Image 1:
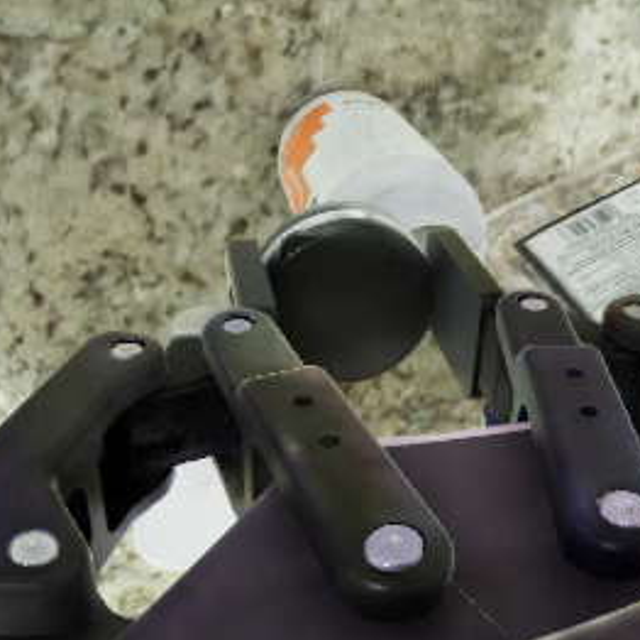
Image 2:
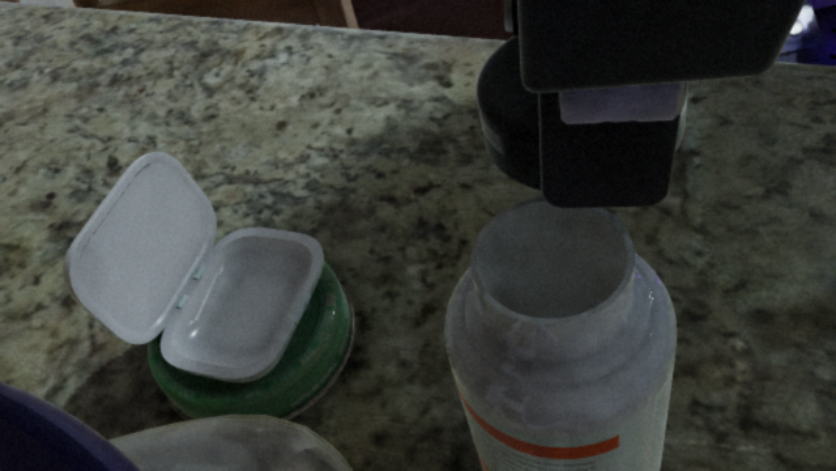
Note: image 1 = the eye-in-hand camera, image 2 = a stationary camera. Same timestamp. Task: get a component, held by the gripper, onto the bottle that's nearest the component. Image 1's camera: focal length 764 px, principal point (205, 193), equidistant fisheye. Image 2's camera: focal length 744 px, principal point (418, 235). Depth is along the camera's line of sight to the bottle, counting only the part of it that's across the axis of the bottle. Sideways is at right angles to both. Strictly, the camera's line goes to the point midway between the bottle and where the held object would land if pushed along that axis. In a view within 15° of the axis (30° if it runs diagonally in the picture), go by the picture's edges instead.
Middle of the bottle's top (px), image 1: (427, 283)
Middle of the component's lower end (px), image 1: (337, 280)
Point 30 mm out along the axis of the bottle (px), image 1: (467, 346)
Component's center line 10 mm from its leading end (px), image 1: (344, 302)
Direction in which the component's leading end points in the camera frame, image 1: [0.00, -0.37, 0.93]
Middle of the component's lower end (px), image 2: (581, 127)
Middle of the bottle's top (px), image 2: (550, 255)
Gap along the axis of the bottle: 9.7 mm
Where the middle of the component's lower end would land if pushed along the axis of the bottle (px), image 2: (582, 160)
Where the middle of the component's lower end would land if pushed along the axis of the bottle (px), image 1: (329, 261)
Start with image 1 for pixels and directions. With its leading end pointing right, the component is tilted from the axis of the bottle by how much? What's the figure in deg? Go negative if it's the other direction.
2
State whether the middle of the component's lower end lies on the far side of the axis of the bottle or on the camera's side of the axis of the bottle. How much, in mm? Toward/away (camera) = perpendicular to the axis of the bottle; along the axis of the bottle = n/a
19.0 mm to the camera's side
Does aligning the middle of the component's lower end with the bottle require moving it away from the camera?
Yes
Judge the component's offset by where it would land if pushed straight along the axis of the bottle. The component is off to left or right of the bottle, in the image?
Left
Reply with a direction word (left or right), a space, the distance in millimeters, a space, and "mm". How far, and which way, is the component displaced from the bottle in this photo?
left 18.6 mm
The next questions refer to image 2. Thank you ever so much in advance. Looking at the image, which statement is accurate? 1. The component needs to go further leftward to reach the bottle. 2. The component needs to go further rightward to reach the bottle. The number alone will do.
1
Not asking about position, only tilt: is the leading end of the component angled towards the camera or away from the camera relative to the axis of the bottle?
Towards
